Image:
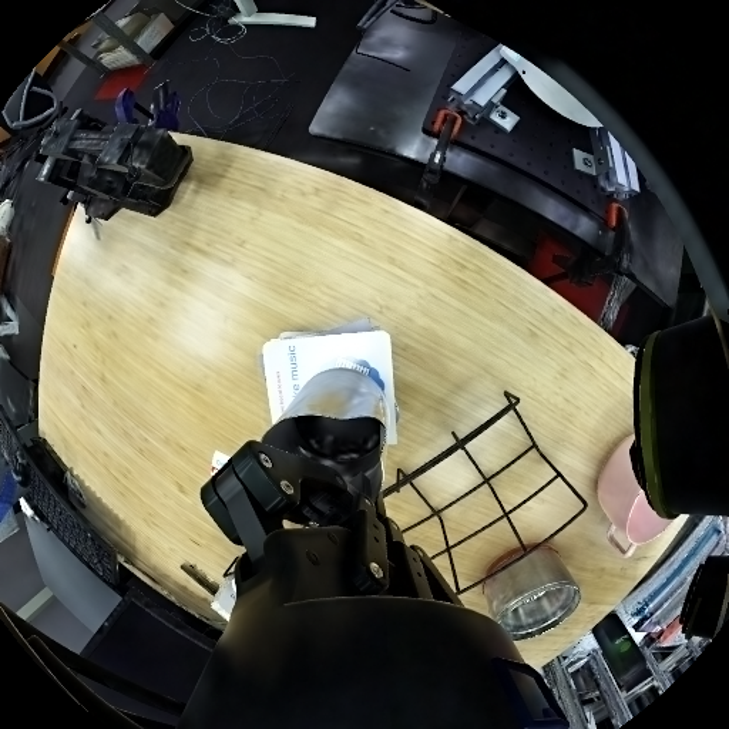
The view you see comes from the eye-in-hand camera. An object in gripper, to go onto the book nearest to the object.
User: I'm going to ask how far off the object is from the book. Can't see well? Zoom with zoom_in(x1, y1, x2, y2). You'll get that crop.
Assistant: zoom_in(190, 270, 460, 540)
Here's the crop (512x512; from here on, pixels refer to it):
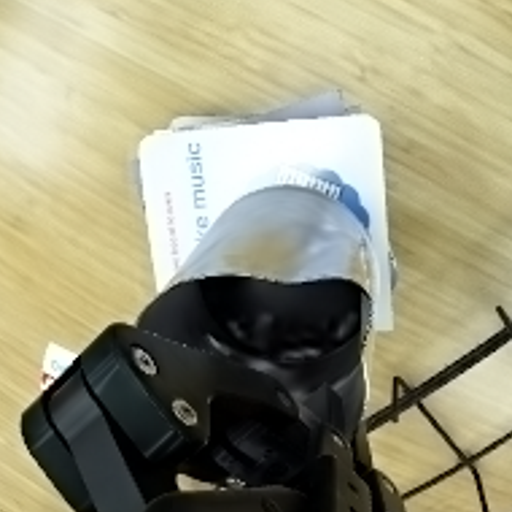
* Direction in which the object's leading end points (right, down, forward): [0.07, -0.17, 0.98]
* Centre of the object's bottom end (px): (286, 276)
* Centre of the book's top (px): (263, 235)

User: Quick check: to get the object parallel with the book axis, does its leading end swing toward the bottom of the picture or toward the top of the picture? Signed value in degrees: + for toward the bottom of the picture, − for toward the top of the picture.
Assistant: 1.5
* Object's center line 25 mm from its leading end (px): (276, 299)

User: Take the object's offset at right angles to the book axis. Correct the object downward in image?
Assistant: No

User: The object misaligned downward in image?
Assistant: Yes
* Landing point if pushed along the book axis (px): (287, 274)

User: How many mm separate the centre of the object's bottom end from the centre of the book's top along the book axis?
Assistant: Hard to tell at this size: roughly 0 to 6 mm. A closer look would help.
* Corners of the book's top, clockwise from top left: (135, 135), (379, 112), (394, 331), (165, 339)
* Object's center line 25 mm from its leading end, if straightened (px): (276, 297)
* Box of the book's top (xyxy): [135, 112, 394, 339]
